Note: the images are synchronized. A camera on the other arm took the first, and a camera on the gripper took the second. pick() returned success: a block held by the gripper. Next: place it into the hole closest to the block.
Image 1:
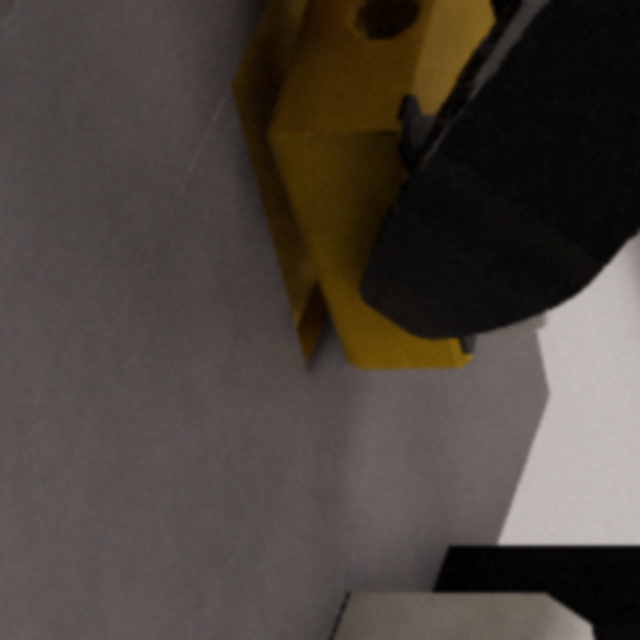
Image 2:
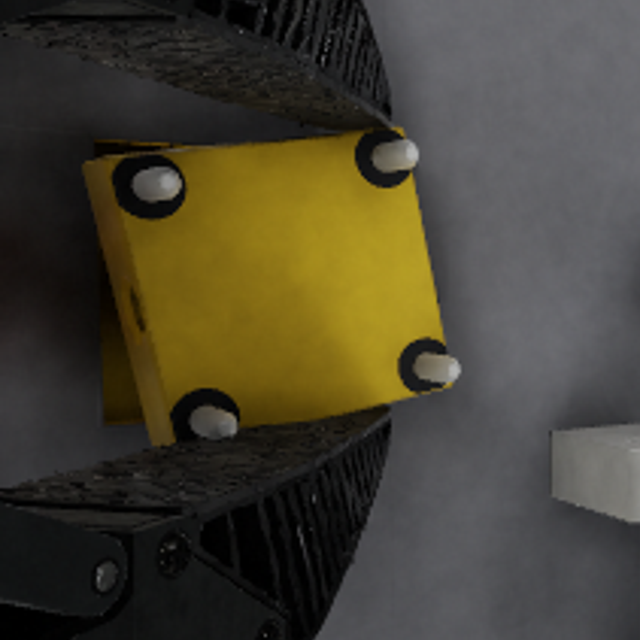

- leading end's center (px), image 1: [340, 138]
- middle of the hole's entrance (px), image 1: [316, 136]
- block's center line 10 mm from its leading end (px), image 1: [406, 136]
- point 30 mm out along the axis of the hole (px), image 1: [515, 129]
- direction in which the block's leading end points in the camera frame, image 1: [-0.95, -0.06, 0.29]
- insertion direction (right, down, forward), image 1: [-0.95, -0.06, 0.30]
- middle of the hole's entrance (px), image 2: [253, 283]
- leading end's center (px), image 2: [262, 282]
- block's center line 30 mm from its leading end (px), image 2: [322, 284]
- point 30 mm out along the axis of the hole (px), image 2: [309, 286]
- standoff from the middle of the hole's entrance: 3.5 mm
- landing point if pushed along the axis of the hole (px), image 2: [256, 281]
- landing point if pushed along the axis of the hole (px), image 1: [317, 138]

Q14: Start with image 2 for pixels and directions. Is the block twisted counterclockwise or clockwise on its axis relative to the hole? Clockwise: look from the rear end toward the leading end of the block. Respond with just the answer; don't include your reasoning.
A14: counterclockwise

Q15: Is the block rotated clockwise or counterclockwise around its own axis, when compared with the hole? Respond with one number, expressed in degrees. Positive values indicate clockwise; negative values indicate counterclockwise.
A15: -10.6

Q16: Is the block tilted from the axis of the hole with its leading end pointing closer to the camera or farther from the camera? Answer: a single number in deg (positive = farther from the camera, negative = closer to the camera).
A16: -0.6

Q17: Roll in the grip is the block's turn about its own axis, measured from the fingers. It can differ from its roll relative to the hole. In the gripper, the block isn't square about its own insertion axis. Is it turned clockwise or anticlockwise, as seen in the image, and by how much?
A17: anticlockwise, 12.2°

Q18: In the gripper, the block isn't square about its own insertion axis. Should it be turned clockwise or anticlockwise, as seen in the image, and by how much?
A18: clockwise, 12.2°

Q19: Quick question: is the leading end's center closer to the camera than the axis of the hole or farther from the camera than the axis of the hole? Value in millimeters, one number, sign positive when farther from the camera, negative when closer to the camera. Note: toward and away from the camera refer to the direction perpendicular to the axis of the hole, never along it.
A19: 0.6
